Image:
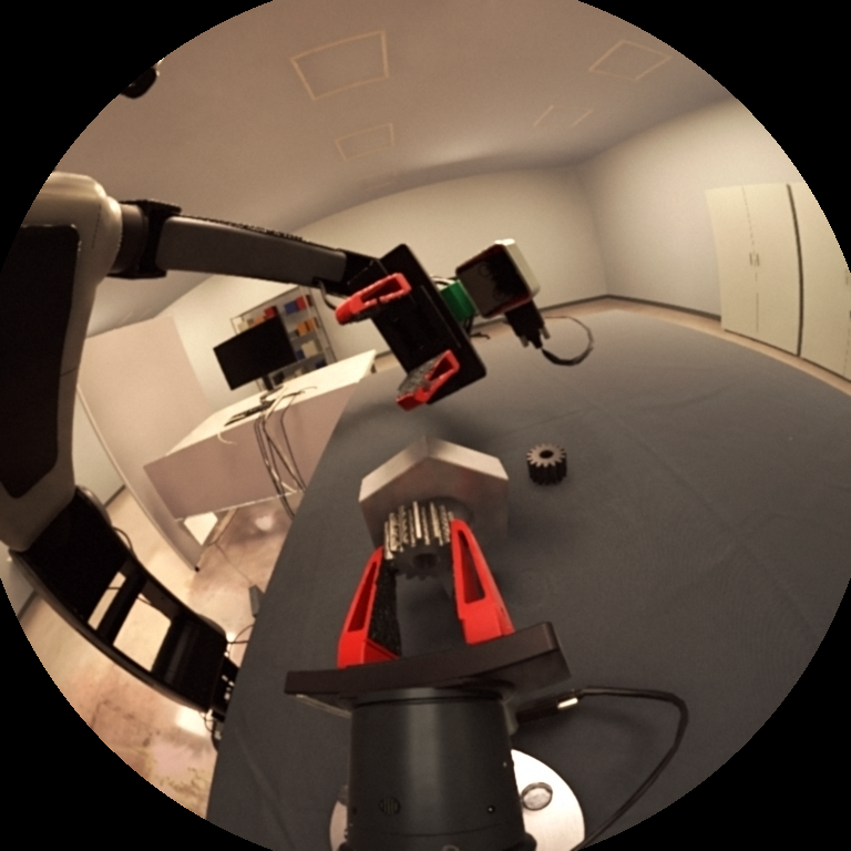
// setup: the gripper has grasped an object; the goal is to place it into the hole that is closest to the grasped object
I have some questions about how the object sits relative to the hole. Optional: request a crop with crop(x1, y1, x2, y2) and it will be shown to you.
crop(280, 410, 500, 630)
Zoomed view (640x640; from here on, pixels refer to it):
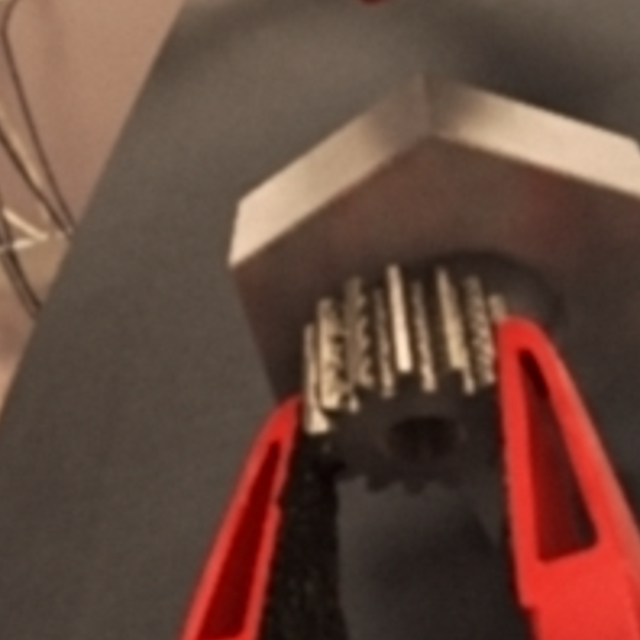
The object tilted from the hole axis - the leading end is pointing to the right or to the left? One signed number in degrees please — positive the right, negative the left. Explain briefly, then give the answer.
Leading end at [408, 335]
20 mm back along its center line: [418, 416]
If it were straight, that would be at [414, 408]
The difference has a component of 3.0 px to the right
At about 5.47 px/mm, that's 3.0 / 5.47 = 0.5 mm
Its tail end leans asin(0.5 / 20) = 1° that way, so its leading end points to the left
Answer: -1
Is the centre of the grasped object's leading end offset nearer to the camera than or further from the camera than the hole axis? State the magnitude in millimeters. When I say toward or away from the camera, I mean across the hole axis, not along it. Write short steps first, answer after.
Leading end at [408, 335], hole at [462, 331]
Gap along the axis ≈ 4.1 mm
Pushed straight in, it lands at [407, 321]
Its miss has a component of 15.4 px nearer to the camera
Scale that way ≈ 3.51 px/mm
Offset = 15.4 / 3.51 = 4.4 mm
Answer: nearer, 4.4 mm
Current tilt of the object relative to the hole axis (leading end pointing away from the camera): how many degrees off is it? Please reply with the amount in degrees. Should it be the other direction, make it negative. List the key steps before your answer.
If it were straight, the object would be seen about 44° from end-on
It's seen about 50° from end-on
Its tail end leans 50 - 44 = 6° further from the camera, so its leading end points nearer to the camera
Answer: -6
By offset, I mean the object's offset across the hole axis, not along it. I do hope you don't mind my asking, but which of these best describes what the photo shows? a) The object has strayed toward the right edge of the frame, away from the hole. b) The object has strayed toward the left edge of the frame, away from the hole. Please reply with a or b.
b
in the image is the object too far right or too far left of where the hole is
too far left
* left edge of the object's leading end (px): [303, 347]
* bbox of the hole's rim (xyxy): [355, 248, 566, 402]
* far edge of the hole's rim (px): [468, 401]
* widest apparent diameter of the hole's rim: 213 px
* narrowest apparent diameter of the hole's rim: 152 px
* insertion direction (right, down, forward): [-0.07, -0.42, 0.90]
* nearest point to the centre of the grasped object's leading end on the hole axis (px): [464, 344]
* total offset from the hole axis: 11.7 mm
